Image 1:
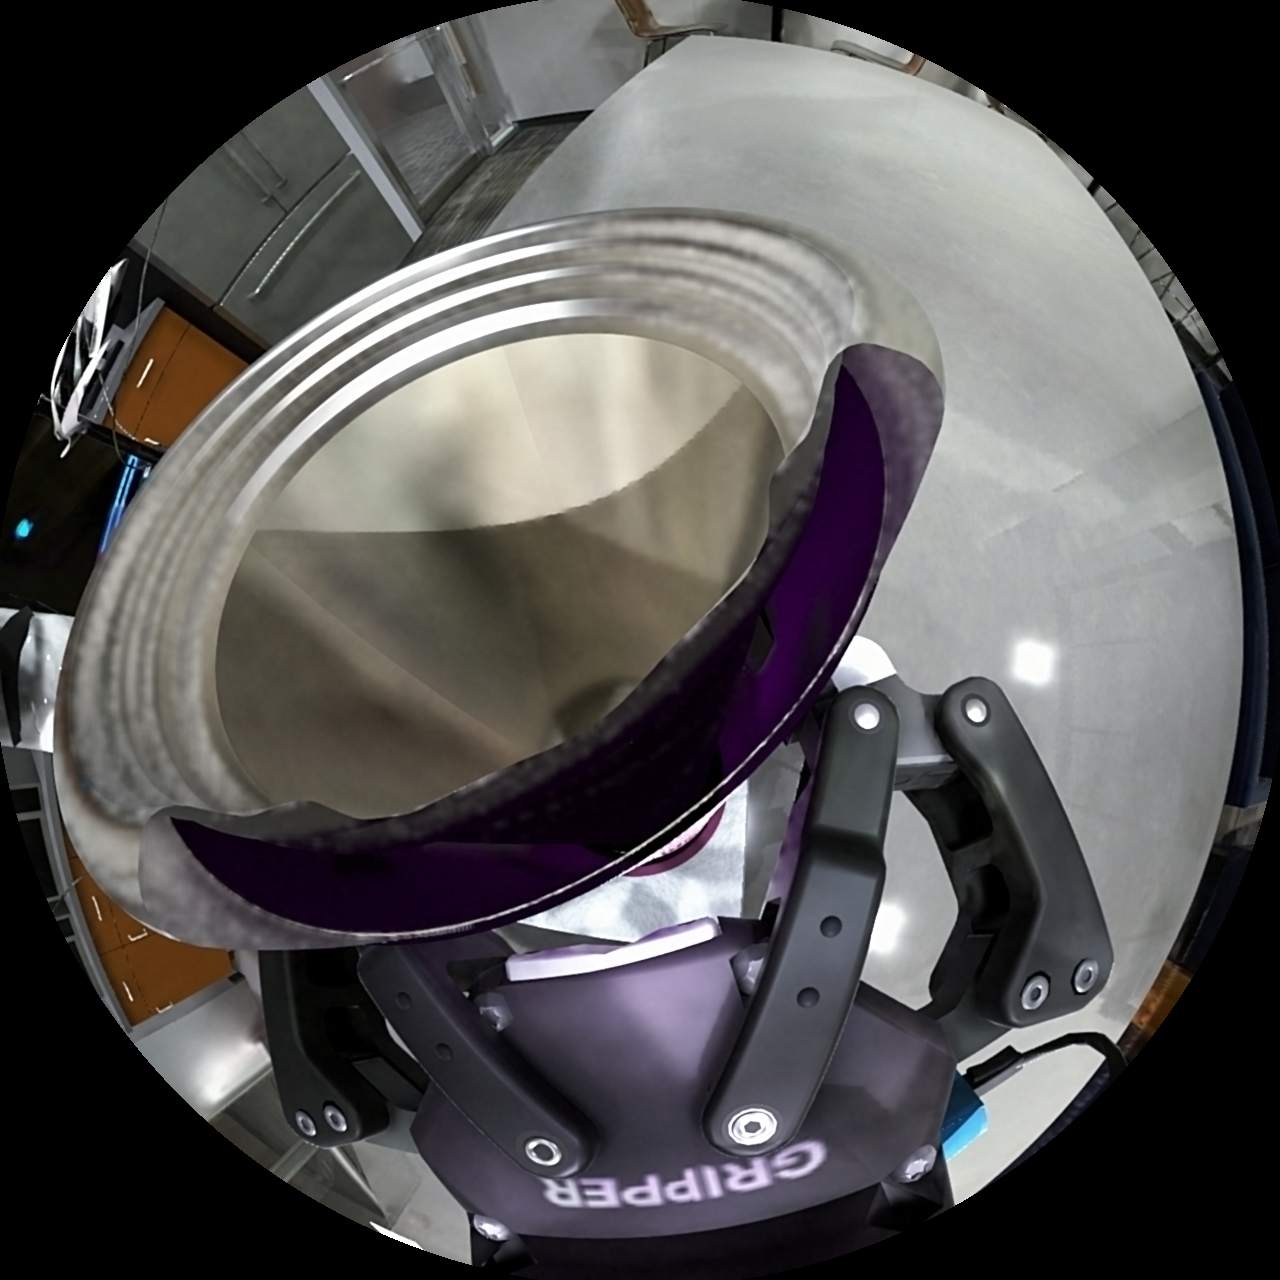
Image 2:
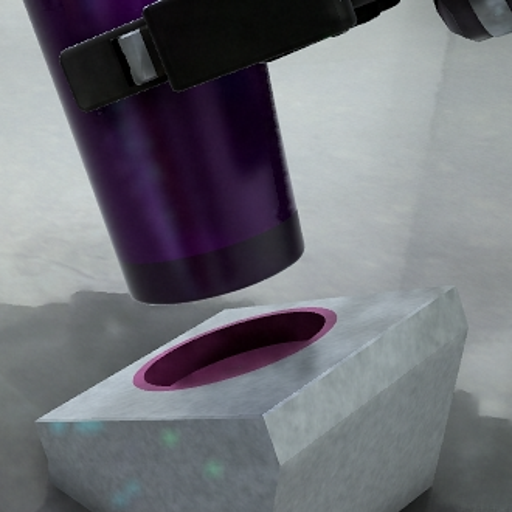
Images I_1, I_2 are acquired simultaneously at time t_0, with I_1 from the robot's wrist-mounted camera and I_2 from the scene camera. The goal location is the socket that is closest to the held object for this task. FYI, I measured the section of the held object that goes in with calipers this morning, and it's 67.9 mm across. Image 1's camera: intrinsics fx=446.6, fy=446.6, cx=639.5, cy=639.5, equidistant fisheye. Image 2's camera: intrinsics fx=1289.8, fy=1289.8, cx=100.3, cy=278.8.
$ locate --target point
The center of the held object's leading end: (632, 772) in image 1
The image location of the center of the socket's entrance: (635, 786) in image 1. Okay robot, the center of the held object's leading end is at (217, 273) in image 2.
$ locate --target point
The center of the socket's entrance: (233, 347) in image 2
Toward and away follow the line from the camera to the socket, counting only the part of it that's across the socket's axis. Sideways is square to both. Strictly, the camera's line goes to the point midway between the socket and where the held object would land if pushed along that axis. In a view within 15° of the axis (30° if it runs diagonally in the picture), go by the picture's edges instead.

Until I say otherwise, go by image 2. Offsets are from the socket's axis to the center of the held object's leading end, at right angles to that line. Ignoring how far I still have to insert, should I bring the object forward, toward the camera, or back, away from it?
I should bring it forward.

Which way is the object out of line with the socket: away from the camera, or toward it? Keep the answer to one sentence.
It is out of line away from the camera.

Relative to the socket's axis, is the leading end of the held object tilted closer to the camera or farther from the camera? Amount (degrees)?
4 degrees farther

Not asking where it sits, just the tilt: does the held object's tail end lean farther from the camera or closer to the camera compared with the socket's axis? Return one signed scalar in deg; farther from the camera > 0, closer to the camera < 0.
-4

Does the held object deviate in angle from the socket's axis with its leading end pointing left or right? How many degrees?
3 degrees left

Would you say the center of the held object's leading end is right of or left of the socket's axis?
Right

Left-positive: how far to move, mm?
3.2 mm
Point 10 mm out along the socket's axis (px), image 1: (632, 780)
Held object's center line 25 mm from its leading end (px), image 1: (621, 756)
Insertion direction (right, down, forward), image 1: [0.12, 0.55, 0.83]
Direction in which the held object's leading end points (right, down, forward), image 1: [0.13, 0.48, 0.87]
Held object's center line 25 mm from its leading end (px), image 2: (199, 209)
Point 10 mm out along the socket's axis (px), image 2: (225, 322)
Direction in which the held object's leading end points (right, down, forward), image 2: [0.28, 0.93, 0.23]
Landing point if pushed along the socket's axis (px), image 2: (241, 344)
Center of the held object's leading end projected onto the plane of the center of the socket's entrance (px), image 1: (641, 790)

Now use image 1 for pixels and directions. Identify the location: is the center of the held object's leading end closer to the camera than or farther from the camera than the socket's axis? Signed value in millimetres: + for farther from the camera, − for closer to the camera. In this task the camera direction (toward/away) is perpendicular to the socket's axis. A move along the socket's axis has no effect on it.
-2.9

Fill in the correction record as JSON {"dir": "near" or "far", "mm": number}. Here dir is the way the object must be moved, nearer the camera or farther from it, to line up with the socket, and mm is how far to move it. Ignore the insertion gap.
{"dir": "far", "mm": 2.9}

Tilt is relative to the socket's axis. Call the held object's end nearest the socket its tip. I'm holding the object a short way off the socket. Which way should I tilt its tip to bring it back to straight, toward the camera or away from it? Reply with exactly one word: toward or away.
toward

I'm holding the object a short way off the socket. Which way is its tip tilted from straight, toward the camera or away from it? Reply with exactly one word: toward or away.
away
